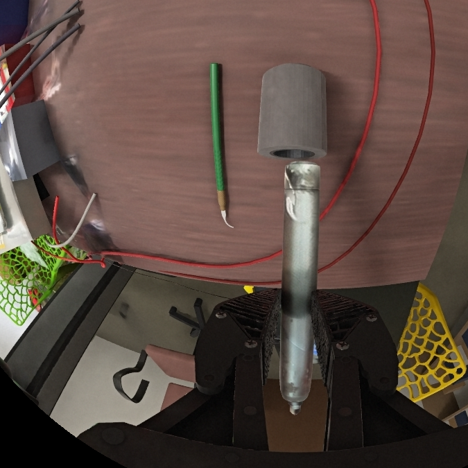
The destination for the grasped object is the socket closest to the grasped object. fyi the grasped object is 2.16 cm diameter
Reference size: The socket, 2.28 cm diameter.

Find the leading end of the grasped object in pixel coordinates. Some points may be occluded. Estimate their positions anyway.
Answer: (302, 162)
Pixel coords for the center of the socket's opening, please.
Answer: (292, 154)
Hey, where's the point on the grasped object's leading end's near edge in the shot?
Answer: (303, 160)
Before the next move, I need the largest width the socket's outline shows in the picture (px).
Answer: 38
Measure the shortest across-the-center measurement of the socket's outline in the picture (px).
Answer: 8
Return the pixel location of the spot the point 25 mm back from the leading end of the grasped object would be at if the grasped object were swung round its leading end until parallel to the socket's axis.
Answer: (302, 203)
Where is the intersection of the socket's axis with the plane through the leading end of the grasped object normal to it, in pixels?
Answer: (292, 160)
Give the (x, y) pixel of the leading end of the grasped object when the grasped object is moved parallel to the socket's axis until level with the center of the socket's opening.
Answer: (302, 156)
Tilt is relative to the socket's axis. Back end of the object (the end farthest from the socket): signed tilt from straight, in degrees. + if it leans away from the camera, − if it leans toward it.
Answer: 2°
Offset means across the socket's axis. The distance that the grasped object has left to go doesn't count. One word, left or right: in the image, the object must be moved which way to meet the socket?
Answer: left
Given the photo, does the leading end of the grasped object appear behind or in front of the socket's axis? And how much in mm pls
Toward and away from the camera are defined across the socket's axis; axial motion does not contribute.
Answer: Unclear from this view: somewhere between 0 mm and 13 mm behind. A closer look or another angle would help.
